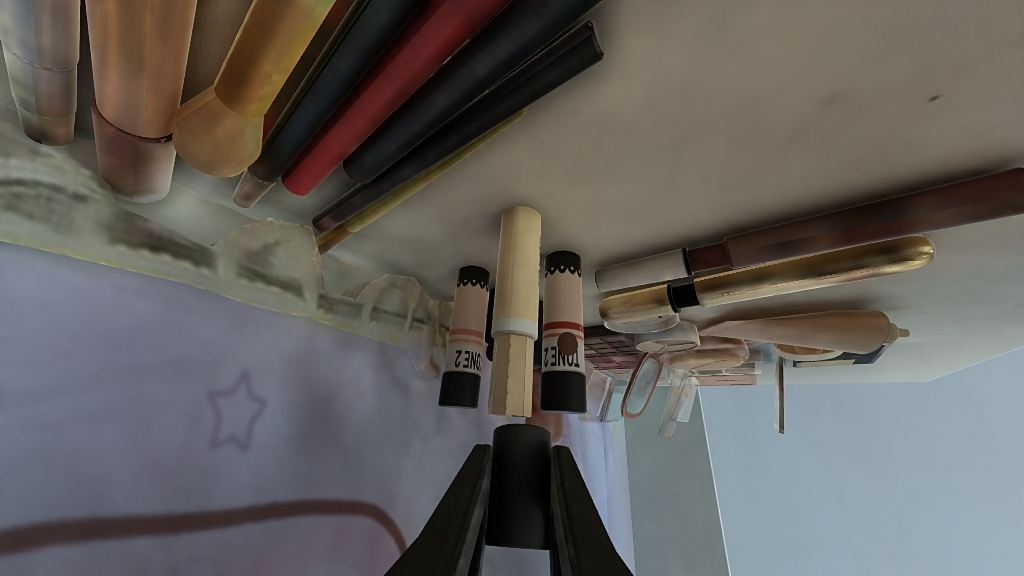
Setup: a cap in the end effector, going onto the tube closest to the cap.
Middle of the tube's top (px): (509, 415)
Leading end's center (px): (522, 431)
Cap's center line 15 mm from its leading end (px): (520, 485)
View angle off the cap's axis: 76°
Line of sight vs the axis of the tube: 88°
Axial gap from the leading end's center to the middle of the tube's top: 0.44 cm
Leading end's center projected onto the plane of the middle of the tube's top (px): (523, 416)

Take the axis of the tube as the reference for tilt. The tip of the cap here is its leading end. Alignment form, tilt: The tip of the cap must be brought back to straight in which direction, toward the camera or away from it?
The tip must be brought back 14° toward the camera.

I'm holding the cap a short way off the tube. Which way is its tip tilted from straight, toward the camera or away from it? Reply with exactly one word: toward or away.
away
